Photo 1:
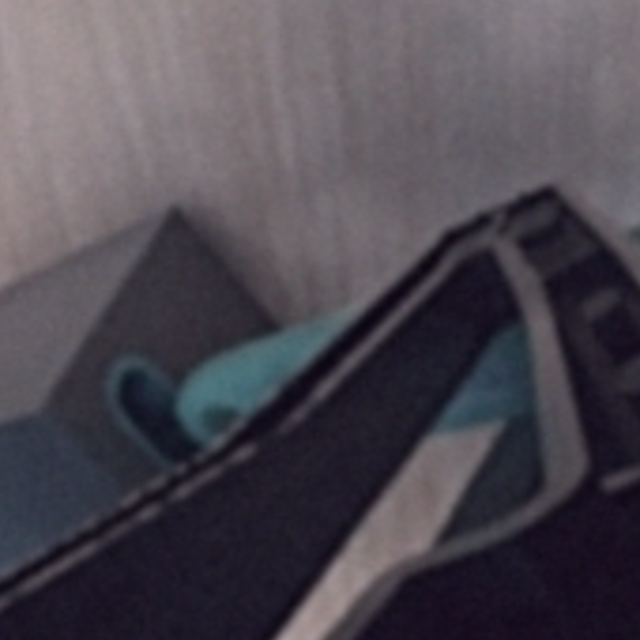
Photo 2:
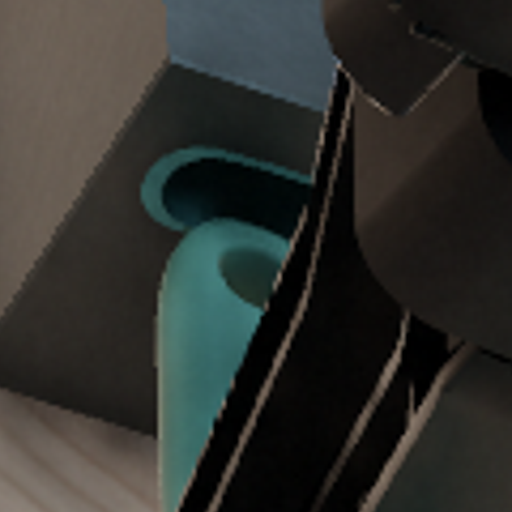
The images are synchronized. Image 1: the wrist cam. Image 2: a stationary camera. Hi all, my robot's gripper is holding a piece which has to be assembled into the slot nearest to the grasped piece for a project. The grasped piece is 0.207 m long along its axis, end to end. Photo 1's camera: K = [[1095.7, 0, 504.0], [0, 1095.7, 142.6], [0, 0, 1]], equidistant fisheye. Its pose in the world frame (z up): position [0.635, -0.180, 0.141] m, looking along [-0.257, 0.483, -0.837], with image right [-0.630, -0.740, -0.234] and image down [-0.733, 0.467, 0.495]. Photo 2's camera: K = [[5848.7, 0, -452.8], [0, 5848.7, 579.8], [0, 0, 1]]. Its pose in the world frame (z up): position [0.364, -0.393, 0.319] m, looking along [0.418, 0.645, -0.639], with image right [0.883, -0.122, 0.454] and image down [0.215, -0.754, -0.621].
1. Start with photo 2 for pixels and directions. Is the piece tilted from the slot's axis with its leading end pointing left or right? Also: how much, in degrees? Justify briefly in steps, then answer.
Leading end at [240, 237]
10 mm back along its center line: [248, 319]
If it were straight, that would be at [248, 322]
The difference has a component of 0.7 px right
At about 12.84 px/mm, that's 0.7 / 12.84 = 0.1 mm
Its tail end leans asin(0.1 / 10) = 1° that way, so its leading end points left
Answer: 1° left
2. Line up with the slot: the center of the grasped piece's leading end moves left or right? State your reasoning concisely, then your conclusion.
Leading end at [240, 237], slot at [265, 212]
Gap along the axis ≈ 2.0 mm
Pushed straight in, it lands at [238, 220]
Its miss has a component of 27.6 px left
Scale that way ≈ 12.61 px/mm
Offset = 27.6 / 12.61 = 2.2 mm
Answer: right
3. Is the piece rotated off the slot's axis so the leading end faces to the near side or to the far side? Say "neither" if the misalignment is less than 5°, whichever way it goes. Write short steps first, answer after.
If it were straight, the piece would be seen about 42° from end-on
It's seen about 40° from end-on
Its tail end leans 42 - 40 = 2° to the near side, so its leading end points to the far side
Answer: neither
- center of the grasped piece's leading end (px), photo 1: [194, 422]
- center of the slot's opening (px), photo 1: [169, 427]
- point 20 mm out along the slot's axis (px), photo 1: [290, 392]
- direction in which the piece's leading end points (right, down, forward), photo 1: [-0.83, 0.32, 0.45]
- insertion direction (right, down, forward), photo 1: [-0.83, 0.35, 0.44]
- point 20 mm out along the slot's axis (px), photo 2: [282, 384]
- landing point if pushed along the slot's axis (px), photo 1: [183, 425]
